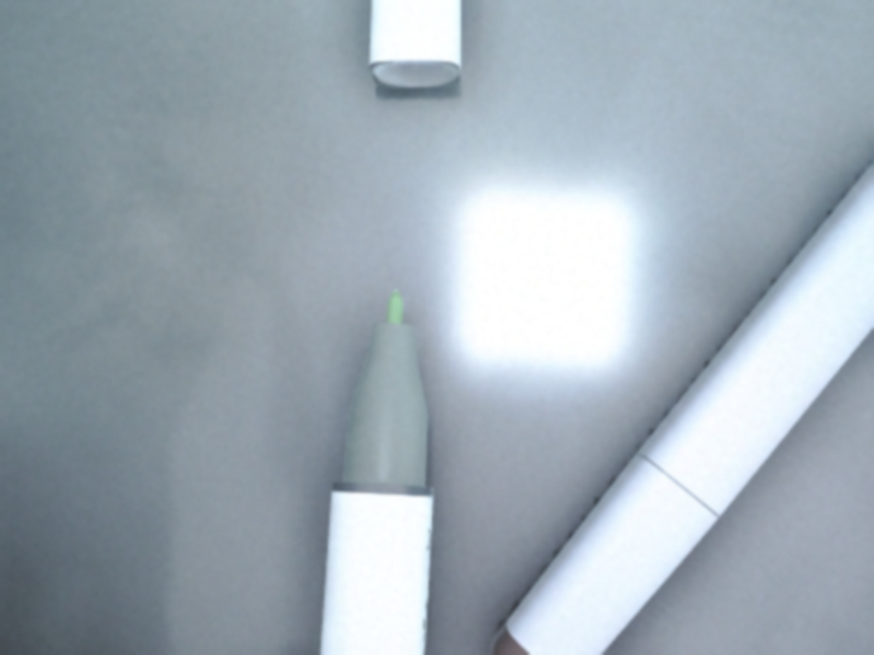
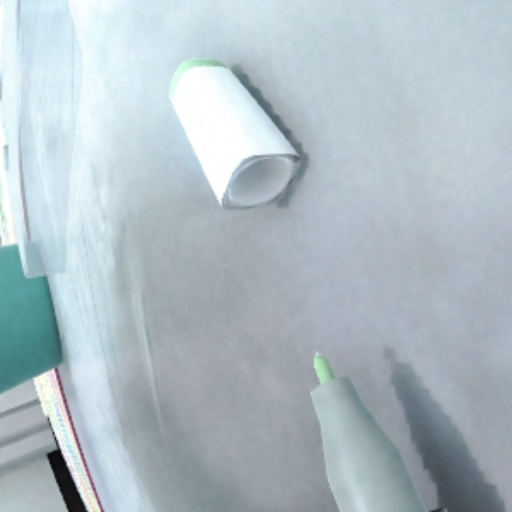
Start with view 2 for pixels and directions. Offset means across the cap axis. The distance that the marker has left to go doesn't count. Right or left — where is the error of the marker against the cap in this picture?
Left
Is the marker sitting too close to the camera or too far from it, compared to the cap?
Too close
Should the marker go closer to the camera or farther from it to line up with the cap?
Farther
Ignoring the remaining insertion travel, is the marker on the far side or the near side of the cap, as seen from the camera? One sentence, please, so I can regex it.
It is on the near side.
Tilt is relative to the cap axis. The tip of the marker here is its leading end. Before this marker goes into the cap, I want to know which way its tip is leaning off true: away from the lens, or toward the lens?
Away from the lens
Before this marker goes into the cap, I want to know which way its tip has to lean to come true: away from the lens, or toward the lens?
Toward the lens
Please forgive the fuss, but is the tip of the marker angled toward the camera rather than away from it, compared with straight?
No
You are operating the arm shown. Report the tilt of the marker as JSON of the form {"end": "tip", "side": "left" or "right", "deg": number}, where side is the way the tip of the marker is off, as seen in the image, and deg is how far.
{"end": "tip", "side": "right", "deg": 6.3}
